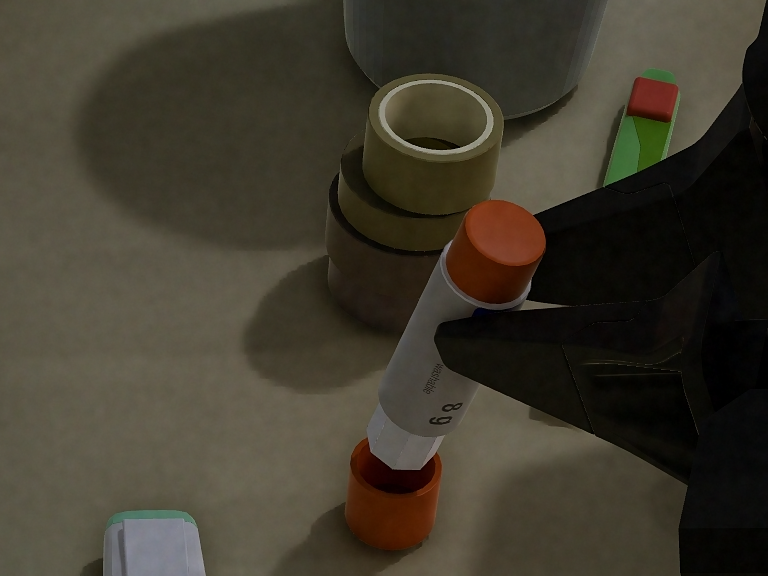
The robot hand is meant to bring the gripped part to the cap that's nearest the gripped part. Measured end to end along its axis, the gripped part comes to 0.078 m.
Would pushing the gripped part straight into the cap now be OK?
Not yet. Tilt the gripped part's top 12° left and 6° to the far side, pivoting on its leading end. Move the gripped part 1.5 mm to the near side. Then slide it straight in.
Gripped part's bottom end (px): (400, 441)
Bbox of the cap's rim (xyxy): [356, 435, 435, 494]
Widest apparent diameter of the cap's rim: 79 px
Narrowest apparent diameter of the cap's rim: 58 px
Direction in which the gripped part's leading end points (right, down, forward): [-0.28, 0.60, 0.75]
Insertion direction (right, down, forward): [-0.08, 0.72, 0.69]
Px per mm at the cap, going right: 4.3
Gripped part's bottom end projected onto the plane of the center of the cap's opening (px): (398, 460)
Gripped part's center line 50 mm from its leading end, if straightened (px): (420, 285)
